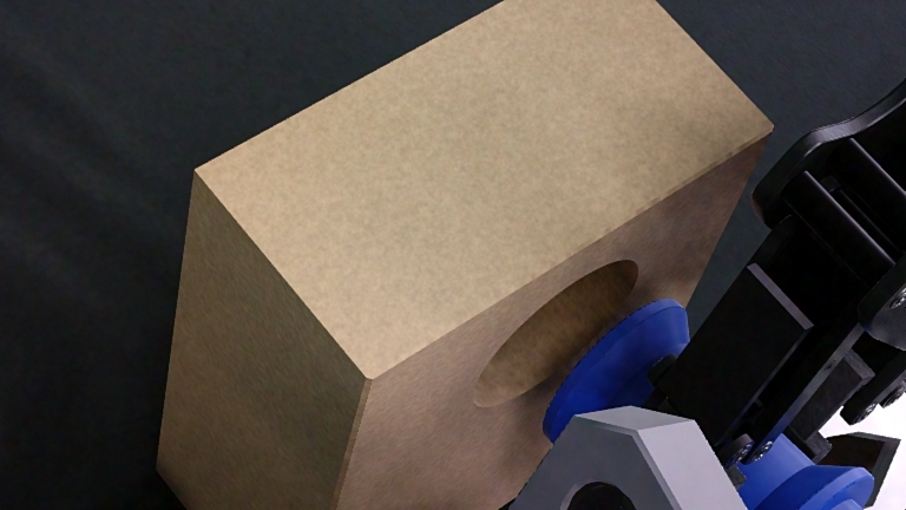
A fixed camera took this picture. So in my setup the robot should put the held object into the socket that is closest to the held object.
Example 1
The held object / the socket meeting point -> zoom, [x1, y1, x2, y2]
[300, 10, 800, 510]
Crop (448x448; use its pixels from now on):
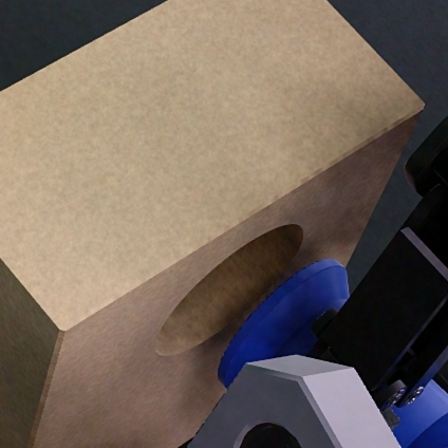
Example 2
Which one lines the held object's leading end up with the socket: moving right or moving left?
left
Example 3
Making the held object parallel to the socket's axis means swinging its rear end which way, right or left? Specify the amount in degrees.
left, 5 degrees
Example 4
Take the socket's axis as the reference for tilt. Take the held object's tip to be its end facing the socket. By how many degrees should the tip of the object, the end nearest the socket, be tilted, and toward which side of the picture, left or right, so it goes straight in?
5° to the right
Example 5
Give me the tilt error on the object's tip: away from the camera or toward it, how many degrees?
Away from the camera, 2°
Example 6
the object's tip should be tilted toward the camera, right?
yes
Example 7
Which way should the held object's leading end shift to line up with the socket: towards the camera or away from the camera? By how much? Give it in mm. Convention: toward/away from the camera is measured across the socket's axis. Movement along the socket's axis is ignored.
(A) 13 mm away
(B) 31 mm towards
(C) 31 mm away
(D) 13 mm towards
D
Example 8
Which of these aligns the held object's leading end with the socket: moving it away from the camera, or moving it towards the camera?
towards
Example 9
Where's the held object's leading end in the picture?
(278, 321)
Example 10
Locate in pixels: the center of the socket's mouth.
(230, 290)
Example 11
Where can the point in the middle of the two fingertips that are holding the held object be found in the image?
(344, 431)
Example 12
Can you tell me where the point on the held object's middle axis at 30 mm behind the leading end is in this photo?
(390, 429)
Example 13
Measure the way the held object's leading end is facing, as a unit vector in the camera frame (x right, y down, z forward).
[-0.67, -0.65, 0.37]
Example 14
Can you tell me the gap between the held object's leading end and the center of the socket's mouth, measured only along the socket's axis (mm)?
7 mm
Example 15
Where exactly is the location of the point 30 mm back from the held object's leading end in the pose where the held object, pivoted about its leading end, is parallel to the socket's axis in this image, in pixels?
(382, 439)
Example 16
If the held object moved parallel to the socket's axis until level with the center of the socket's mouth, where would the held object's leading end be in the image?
(254, 294)
